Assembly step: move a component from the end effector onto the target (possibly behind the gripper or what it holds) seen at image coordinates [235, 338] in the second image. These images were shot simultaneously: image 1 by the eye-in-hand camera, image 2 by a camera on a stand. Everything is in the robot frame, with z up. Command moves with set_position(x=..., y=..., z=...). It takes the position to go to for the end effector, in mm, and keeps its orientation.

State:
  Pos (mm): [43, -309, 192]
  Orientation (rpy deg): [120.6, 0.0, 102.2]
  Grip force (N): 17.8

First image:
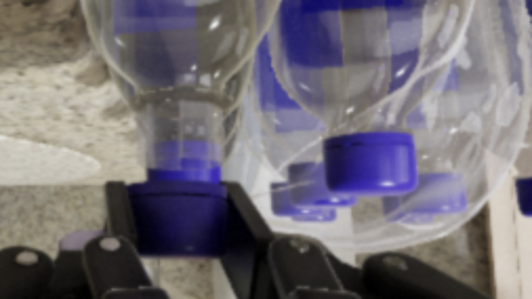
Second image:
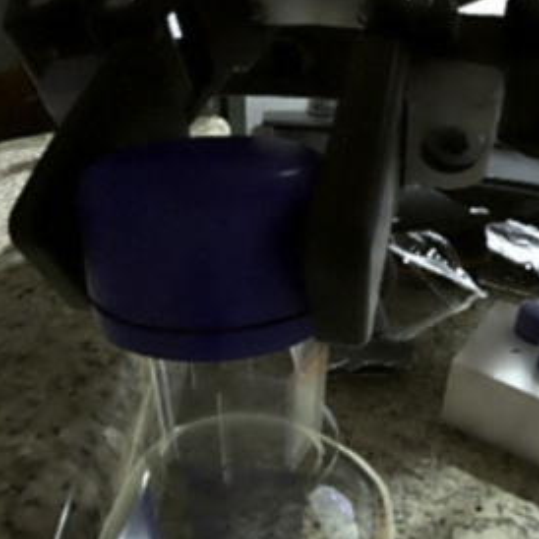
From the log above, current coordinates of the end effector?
[43, -309, 192]

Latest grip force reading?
17.8 N

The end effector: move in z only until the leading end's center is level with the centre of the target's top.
set_position(x=43, y=-309, z=185)
